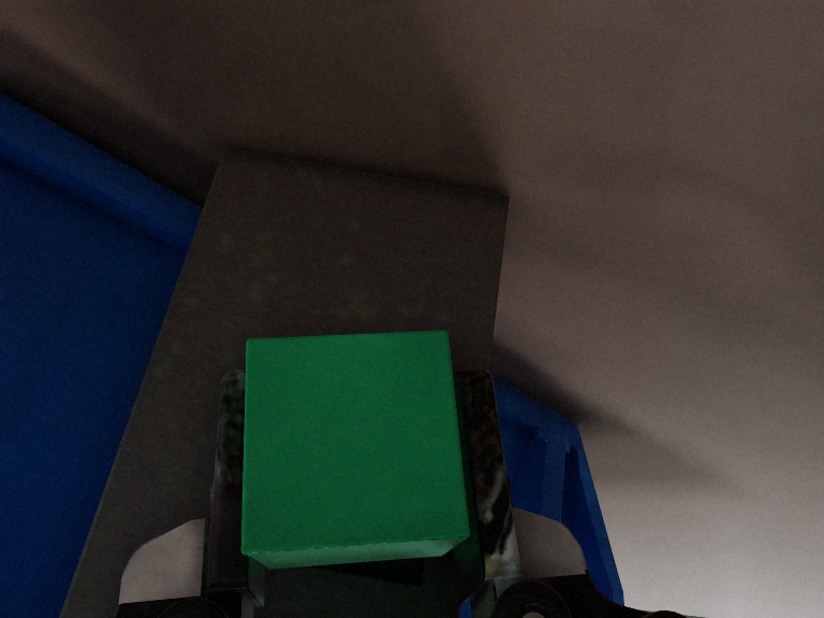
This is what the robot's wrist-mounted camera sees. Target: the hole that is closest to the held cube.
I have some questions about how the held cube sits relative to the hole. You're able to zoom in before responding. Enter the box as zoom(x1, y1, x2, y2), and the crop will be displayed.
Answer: zoom(170, 208, 580, 618)
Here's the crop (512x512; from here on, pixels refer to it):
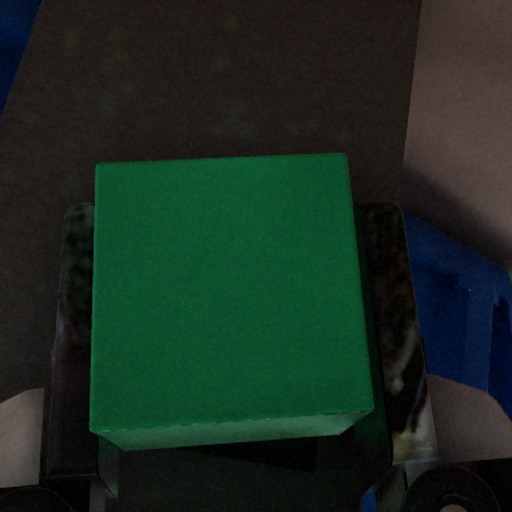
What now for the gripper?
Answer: Twist the held cube 14 degrees clockwise, as seen from its back end. Then push it straight in.
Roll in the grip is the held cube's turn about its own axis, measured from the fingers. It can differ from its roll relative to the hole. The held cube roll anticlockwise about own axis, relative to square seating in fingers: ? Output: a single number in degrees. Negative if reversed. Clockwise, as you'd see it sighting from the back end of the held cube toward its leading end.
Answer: 1
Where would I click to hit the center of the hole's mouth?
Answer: [228, 339]
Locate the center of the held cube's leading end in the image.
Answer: [228, 332]
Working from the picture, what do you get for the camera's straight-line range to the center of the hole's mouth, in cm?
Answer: 15.4 cm
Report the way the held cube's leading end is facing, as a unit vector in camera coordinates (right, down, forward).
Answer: [-0.08, 0.42, 0.91]
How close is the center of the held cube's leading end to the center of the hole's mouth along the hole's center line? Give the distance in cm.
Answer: Hard to tell from nearly end-on: probably 0 to 1.2 cm. A look from the side would help.
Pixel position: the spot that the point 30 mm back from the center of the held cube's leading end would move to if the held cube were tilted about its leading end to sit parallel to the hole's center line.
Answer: [225, 288]
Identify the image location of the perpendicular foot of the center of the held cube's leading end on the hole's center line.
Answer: [227, 331]
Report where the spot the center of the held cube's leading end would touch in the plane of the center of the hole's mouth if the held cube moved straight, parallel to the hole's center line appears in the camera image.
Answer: [229, 340]
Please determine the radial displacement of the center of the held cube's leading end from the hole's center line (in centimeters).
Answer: 0.0 cm
